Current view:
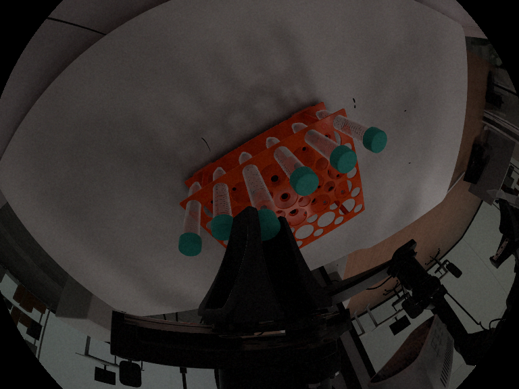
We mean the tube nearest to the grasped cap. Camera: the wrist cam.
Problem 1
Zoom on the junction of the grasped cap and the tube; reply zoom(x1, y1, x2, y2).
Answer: zoom(210, 150, 310, 250)
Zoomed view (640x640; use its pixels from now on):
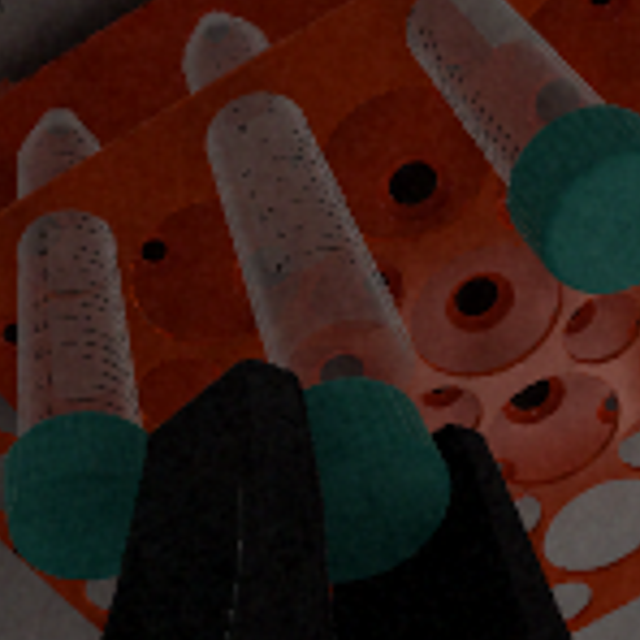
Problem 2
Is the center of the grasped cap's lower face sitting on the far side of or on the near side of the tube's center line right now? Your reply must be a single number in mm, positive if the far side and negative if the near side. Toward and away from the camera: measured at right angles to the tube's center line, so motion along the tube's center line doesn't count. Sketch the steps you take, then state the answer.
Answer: Leading end at (333, 454), tube at (346, 372)
Gap along the axis ≈ 11.6 mm
Pushed straight on, it lands at (311, 390)
Its miss has a component of 5.1 px to the far side
Scale that way ≈ 6.49 px/mm
Offset = 5.1 / 6.49 = 0.8 mm
Answer: 0.8
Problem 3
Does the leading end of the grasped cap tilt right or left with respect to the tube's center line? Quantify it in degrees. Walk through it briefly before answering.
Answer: Leading end at (333, 454)
10 mm back along its center line: (362, 513)
If it were straight, that would be at (354, 516)
The difference has a component of 8.8 px right
At about 9.56 px/mm, that's 8.8 / 9.56 = 0.9 mm
Its back end leans asin(0.9 / 10) = 5° that way, so its leading end points left
Answer: 5 degrees left
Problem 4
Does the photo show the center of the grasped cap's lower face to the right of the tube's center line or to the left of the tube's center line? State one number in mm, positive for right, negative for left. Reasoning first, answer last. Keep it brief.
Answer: Leading end at (333, 454), tube at (346, 372)
Gap along the axis ≈ 11.6 mm
Pushed straight on, it lands at (311, 390)
Its miss has a component of 39.5 px left
Scale that way ≈ 8.5 px/mm
Offset = 39.5 / 8.5 = 4.6 mm
Answer: -4.6
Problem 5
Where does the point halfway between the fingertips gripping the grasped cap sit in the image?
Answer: (324, 426)
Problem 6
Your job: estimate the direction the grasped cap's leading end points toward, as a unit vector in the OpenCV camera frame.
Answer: [-0.30, -0.52, 0.80]
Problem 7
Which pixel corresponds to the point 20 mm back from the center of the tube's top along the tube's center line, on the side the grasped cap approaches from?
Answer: (390, 486)
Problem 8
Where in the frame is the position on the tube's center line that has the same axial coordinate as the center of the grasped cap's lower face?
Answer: (370, 435)
